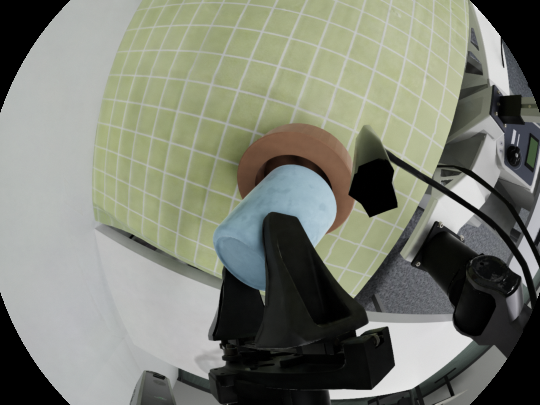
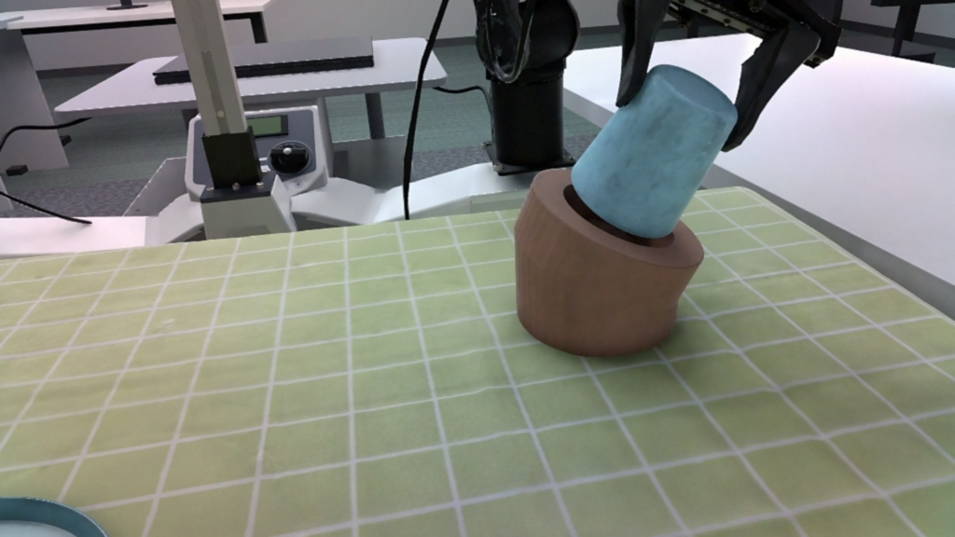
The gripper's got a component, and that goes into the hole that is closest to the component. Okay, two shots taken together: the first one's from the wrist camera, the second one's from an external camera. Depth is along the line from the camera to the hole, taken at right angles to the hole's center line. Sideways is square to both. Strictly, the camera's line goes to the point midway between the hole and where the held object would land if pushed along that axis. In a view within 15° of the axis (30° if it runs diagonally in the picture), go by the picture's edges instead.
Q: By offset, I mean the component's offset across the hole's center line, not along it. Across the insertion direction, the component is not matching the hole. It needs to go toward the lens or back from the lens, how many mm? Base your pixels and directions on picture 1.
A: Toward the lens, 2.1 mm.

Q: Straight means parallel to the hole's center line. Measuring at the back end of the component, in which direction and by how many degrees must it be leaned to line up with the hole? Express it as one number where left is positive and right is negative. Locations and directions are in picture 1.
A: -11°

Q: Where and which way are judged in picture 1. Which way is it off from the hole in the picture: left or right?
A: Right

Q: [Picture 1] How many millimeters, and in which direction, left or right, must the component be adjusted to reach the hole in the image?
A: 8.5 mm, left
